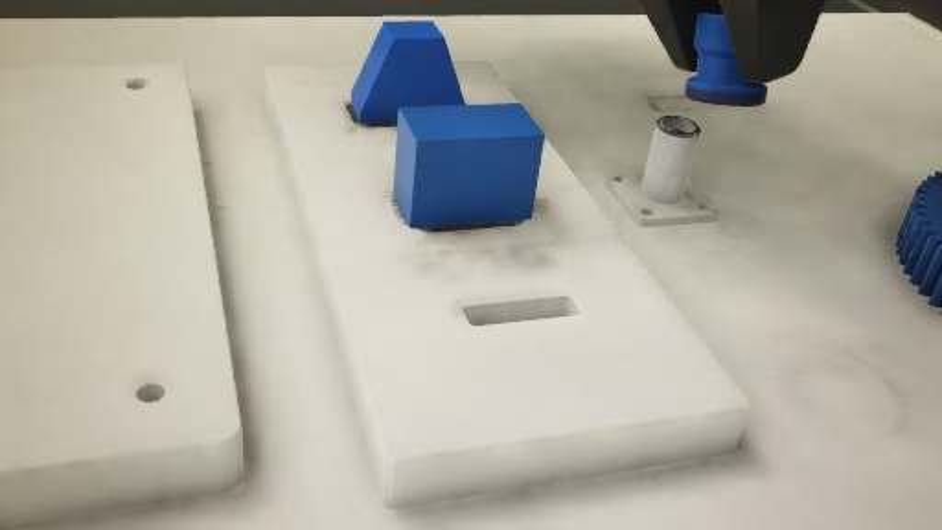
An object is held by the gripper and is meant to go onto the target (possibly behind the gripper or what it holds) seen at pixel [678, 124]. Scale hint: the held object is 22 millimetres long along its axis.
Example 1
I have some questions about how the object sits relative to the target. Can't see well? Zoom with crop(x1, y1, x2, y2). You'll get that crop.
crop(600, 10, 810, 220)
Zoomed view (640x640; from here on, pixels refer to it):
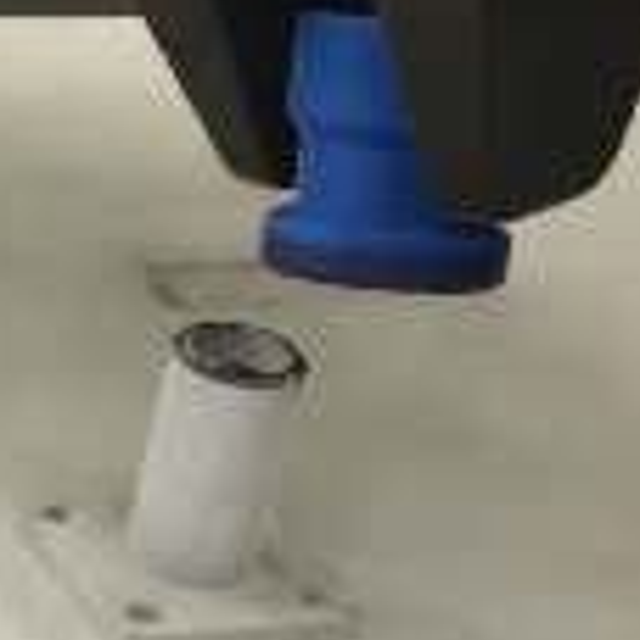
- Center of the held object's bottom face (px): (380,275)
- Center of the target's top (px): (240,349)
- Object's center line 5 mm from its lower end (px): (392,191)
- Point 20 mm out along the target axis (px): (318,37)
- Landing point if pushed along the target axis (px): (351,380)
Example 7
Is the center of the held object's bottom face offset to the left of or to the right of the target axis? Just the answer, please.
Right
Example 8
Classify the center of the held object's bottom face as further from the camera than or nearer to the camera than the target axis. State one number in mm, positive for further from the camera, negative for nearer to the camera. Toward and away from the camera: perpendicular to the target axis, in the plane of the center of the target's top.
-1
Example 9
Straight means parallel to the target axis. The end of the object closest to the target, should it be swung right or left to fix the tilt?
It should be swung left.
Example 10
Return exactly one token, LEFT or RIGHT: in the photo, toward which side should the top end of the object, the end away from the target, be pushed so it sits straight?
RIGHT
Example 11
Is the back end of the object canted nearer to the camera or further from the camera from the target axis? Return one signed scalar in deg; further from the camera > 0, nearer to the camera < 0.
14
